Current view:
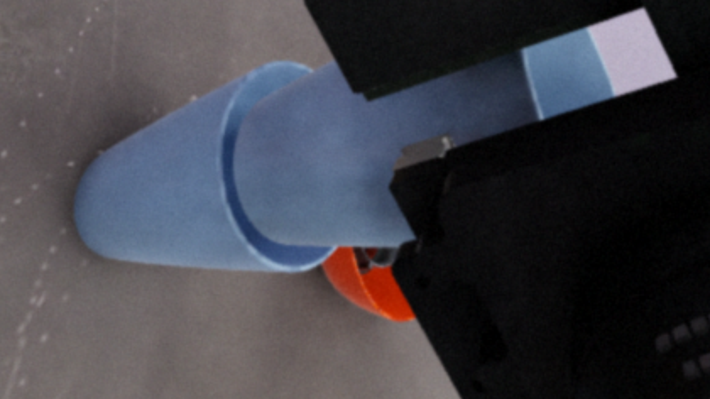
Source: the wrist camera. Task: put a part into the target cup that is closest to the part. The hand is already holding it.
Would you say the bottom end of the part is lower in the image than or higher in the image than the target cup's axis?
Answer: lower

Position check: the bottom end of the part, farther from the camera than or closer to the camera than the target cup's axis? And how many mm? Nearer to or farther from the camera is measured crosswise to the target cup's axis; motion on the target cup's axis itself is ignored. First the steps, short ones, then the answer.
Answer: Leading end at (289, 164), target cup at (298, 157)
Gap along the axis ≈ 15.3 mm
Pushed straight in, it lands at (261, 171)
Its miss has a component of 38.5 px closer to the camera
Scale that way ≈ 1.75 px/mm
Offset = 38.5 / 1.75 = 22.0 mm
Answer: 22.0 mm closer
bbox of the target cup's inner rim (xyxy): [222, 65, 357, 264]
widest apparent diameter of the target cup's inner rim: 201 px
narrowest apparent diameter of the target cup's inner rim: 133 px
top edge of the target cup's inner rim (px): (284, 64)
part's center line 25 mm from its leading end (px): (338, 152)
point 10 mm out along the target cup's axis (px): (315, 153)
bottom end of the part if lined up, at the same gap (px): (325, 151)
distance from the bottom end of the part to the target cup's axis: 22.1 mm
